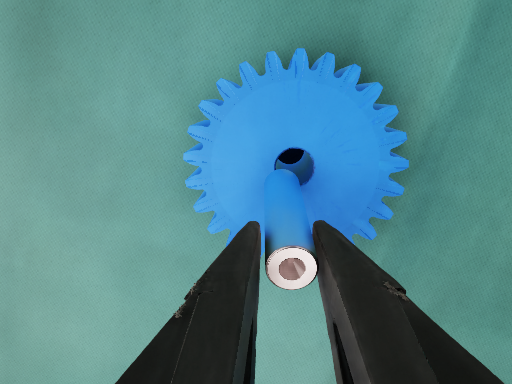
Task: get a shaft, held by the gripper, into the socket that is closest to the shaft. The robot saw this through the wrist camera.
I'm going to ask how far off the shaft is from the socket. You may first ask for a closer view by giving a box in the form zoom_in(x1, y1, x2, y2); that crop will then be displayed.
zoom_in(210, 90, 370, 250)
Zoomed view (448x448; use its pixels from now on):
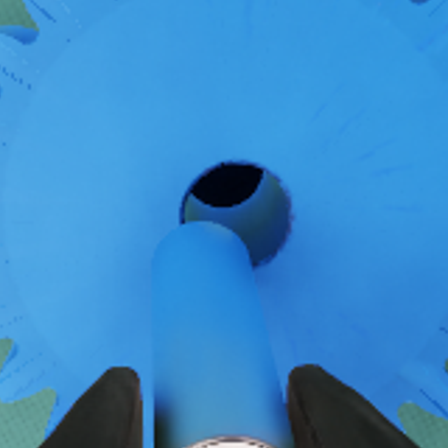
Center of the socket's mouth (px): [237, 216]
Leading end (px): [200, 266]
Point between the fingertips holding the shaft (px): [213, 389]
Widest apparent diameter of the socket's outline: 106 px
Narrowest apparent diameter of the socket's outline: 103 px
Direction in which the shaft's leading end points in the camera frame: [0.01, -0.39, 0.92]
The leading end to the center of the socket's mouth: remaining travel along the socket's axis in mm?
Can't tell exactly when looking along the axis: probably 4 to 19 mm. A look from the side would settle it.
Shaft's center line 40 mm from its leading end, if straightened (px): [210, 371]
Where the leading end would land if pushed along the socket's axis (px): [198, 250]
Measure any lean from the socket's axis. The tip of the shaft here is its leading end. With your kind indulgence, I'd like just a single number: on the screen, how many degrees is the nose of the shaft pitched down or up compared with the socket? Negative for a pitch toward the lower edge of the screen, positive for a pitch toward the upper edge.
+9°
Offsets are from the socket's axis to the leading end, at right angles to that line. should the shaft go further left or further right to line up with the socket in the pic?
further right
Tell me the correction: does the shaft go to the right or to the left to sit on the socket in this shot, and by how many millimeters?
To the right, 5 millimeters
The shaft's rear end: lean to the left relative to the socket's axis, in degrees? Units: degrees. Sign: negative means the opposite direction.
-2
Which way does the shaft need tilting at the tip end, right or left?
Right
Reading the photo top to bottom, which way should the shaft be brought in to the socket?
Toward the top
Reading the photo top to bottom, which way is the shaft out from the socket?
Toward the bottom
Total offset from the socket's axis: 7 mm
